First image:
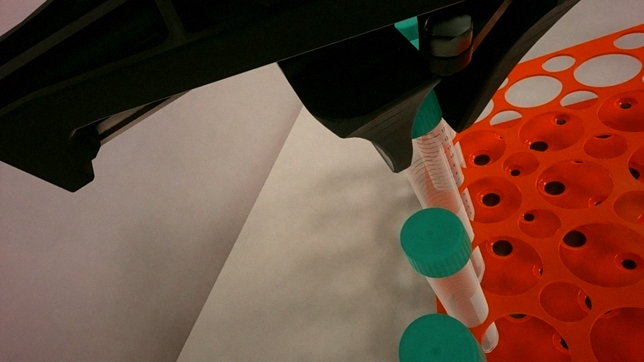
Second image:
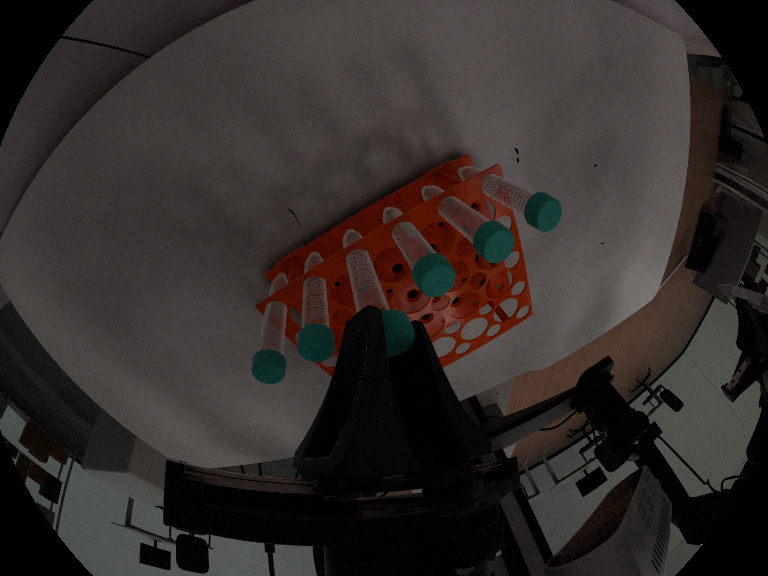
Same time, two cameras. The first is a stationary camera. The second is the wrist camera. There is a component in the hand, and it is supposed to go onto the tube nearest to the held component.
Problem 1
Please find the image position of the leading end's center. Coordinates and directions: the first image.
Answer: (413, 121)

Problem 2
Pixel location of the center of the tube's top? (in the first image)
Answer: (419, 152)

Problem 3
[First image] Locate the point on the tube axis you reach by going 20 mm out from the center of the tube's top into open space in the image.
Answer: (403, 113)

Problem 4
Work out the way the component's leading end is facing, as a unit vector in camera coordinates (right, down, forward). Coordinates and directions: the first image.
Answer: [0.42, 0.69, 0.59]

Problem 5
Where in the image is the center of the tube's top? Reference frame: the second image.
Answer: (374, 315)

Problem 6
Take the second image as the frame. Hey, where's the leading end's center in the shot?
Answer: (388, 327)

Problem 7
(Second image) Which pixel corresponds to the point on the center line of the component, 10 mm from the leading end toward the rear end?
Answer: (394, 340)

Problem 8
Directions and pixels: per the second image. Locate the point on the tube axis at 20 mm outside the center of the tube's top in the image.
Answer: (382, 342)

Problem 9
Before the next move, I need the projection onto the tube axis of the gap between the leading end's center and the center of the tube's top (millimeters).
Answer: 12 mm

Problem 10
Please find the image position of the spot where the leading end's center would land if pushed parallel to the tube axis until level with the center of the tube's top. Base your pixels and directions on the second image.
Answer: (383, 312)

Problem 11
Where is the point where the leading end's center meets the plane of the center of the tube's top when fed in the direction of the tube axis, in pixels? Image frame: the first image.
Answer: (421, 143)

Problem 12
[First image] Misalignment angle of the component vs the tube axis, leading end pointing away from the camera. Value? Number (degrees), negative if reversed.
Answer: -5

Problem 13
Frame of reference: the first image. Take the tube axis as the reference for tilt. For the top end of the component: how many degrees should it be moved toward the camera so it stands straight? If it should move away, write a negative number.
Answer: +5°

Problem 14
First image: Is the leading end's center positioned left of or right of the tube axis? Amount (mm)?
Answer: right, 2 mm

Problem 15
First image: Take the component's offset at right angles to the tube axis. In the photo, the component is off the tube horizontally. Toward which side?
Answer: The right side

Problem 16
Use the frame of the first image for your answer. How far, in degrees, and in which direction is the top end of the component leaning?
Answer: 2° to the right

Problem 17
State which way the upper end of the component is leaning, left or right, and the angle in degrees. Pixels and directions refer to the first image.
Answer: Right, 2 degrees

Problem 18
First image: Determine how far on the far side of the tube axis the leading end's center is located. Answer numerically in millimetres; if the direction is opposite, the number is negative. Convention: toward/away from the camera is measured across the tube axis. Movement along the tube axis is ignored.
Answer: 4

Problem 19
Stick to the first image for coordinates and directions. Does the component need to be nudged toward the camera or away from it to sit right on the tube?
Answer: Toward it
